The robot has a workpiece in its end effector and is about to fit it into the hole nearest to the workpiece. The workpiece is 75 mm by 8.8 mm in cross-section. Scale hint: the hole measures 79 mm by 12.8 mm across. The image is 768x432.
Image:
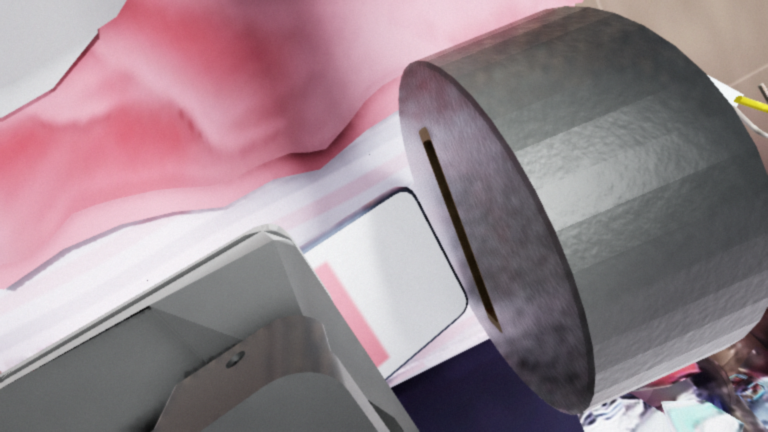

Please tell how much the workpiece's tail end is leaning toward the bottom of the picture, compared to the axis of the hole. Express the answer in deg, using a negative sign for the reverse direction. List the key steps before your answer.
Leading end at [439, 246]
50 mm back along its center line: [356, 308]
If it were straight, that would be at [345, 285]
The difference has a component of 24.1 px toward the bottom of the picture
At about 2.17 px/mm, that's 24.1 / 2.17 = 11.1 mm
Its tail end leans asin(11.1 / 50) = 13° that way, so its leading end points toward the top of the picture
Final answer: 13
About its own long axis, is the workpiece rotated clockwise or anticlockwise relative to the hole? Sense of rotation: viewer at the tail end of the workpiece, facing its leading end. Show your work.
Across its leading end, its midline runs from [408, 186] to [466, 298]
Matched to the hole, that would run from [405, 186] to [471, 300]
So it's rolled about 7° clockwise
Final answer: Clockwise
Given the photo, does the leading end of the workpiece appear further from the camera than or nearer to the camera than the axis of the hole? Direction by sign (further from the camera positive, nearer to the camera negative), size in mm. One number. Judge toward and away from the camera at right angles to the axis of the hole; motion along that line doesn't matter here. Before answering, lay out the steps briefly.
Leading end at [439, 246], hole at [460, 233]
Gap along the axis ≈ 5.5 mm
Pushed straight in, it lands at [449, 241]
Its miss has a component of 13.4 px further from the camera
Scale that way ≈ 0.48 px/mm
Offset = 13.4 / 0.48 = 27.9 mm
Final answer: 27.9
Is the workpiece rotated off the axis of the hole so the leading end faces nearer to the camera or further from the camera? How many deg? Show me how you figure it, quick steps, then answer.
If it were straight, the workpiece would be seen about 81° from end-on
It's seen about 69° from end-on
Its tail end leans 81 - 69 = 12° nearer to the camera, so its leading end points further from the camera
Final answer: Further, 12°
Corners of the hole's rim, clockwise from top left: [422, 142], [430, 138], [499, 324], [486, 311]
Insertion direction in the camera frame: [0.92, -0.38, 0.03]
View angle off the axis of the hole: 76°
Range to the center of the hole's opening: 12.8 cm
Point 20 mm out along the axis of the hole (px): [415, 252]
